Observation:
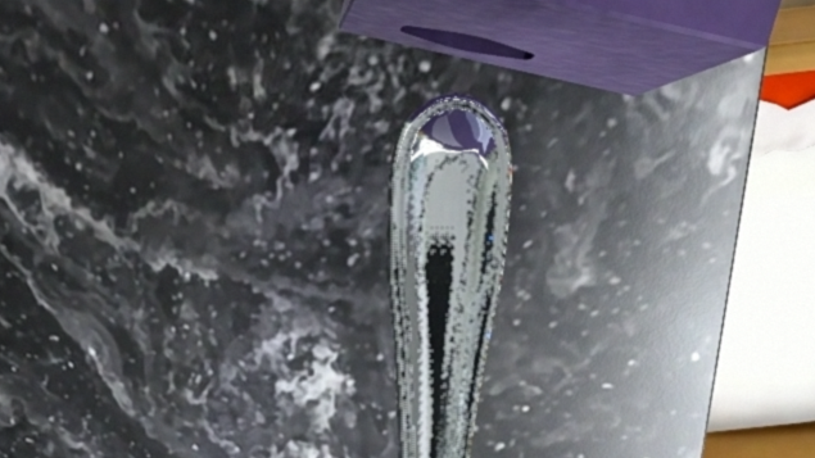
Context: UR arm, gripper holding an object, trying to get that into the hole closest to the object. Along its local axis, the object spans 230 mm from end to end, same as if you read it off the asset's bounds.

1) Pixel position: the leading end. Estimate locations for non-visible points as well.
(454, 94)

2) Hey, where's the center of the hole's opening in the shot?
(467, 43)

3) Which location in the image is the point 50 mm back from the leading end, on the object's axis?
(439, 399)

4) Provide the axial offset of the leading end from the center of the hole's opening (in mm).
8.4 mm

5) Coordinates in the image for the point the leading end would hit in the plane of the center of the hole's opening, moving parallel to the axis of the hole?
(467, 40)

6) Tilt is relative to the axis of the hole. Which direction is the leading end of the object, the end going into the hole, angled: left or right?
left

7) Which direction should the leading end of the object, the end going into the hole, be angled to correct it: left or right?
right

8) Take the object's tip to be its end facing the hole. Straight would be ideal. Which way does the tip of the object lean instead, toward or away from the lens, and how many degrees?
Away from the lens, 4°

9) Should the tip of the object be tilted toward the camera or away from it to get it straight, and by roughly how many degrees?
Toward the camera, 4°

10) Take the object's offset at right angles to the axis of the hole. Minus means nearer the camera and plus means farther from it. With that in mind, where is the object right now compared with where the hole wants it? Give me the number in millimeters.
-1.6 mm
